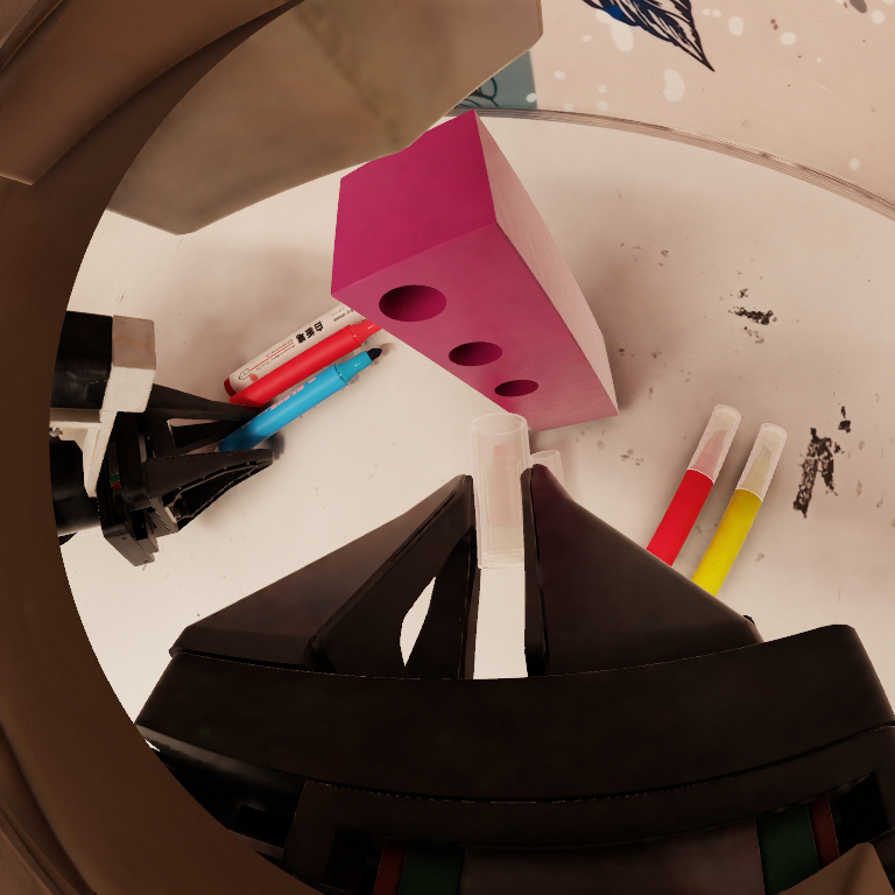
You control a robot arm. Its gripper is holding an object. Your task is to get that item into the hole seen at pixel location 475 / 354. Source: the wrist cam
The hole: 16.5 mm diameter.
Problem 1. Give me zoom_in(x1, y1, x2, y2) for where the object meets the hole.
zoom_in(330, 180, 710, 560)
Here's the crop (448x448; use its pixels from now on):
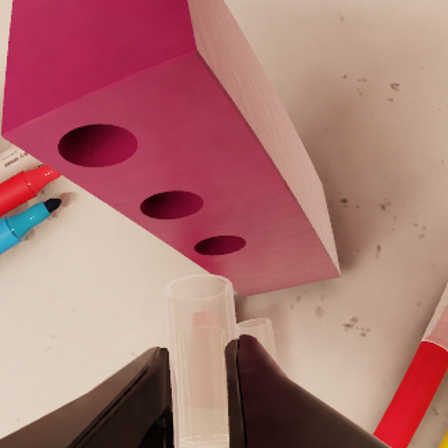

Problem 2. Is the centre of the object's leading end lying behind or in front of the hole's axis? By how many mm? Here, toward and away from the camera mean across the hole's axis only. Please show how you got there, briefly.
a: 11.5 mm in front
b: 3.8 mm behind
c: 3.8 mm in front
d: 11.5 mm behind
Leading end at [198, 287], hole at [171, 205]
Gap along the axis ≈ 26.3 mm
Pushed straight in, it lands at [186, 183]
Its miss has a component of 21.1 px toward the viewer
Scale that way ≈ 1.84 px/mm
Offset = 21.1 / 1.84 = 11.5 mm
Final answer: a

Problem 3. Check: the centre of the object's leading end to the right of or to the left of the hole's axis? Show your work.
Leading end at [198, 287], hole at [171, 205]
Gap along the axis ≈ 26.3 mm
Pushed straight in, it lands at [186, 183]
Its miss has a component of 16.6 px to the right
Scale that way ≈ 4.05 px/mm
Offset = 16.6 / 4.05 = 4.1 mm
Final answer: right

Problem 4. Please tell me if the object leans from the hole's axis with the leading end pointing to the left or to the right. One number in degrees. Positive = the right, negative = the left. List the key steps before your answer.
Leading end at [198, 287]
30 mm back along its center line: [208, 423]
If it were straight, that would be at [211, 424]
The difference has a component of 3.3 px to the left
At about 4.85 px/mm, that's 3.3 / 4.85 = 0.7 mm
Its back end leans asin(0.7 / 30) = 1° that way, so its leading end points to the right
Final answer: 1

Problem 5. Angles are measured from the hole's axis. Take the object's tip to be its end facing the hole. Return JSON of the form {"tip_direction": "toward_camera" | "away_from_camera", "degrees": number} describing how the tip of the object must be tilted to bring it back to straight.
{"tip_direction": "toward_camera", "degrees": 5}

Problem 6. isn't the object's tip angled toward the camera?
no
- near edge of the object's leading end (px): [197, 273]
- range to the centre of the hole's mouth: 13.7 cm
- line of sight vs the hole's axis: 64°
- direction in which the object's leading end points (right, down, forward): [-0.04, -0.94, 0.34]
